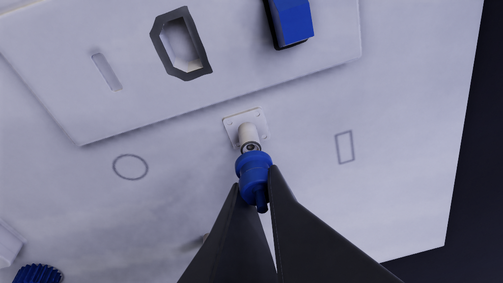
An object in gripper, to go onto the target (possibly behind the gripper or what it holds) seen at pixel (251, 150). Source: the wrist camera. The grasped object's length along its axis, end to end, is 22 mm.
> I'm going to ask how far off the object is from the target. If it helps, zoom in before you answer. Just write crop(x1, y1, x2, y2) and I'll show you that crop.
crop(200, 110, 310, 220)
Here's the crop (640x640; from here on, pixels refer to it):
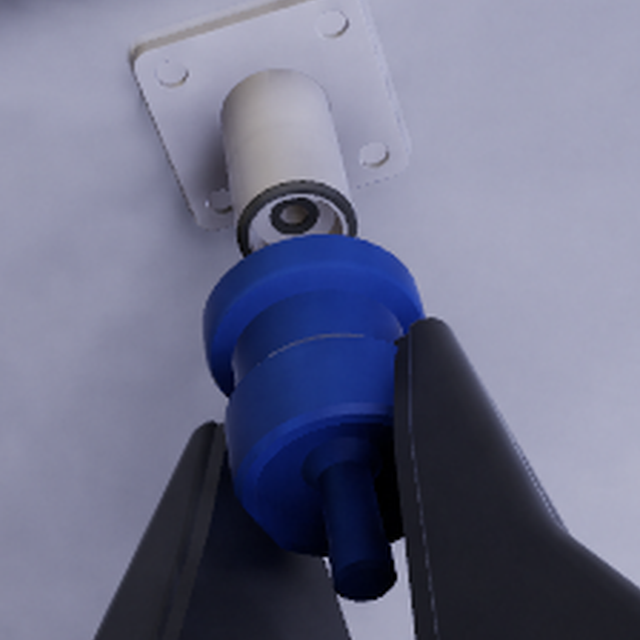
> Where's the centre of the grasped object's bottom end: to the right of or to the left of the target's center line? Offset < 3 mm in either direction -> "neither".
neither
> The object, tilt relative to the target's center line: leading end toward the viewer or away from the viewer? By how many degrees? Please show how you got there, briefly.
If it were straight, the object would be seen about 40° from end-on
It's seen about 43° from end-on
Its rear end leans 43 - 40 = 3° away from the viewer, so its leading end points toward the viewer
So: Toward, 3 deg
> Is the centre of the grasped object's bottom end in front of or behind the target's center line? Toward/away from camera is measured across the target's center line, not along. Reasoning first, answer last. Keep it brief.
Leading end at [310, 313], target at [297, 234]
Gap along the axis ≈ 10.7 mm
Pushed straight on, it lands at [291, 213]
Its miss has a component of 21.7 px toward the viewer
Scale that way ≈ 11.62 px/mm
Offset = 21.7 / 11.62 = 1.9 mm
So: In front
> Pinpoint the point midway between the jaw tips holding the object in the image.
[373, 447]
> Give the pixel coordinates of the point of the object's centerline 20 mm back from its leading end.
[360, 559]
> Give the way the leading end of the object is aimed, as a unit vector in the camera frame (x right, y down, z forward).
[-0.13, -0.62, 0.78]
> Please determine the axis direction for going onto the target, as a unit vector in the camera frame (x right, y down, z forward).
[-0.12, -0.57, 0.81]
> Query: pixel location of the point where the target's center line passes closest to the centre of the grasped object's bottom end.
[317, 334]
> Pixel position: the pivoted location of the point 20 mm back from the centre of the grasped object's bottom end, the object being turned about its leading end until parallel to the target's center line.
[355, 546]
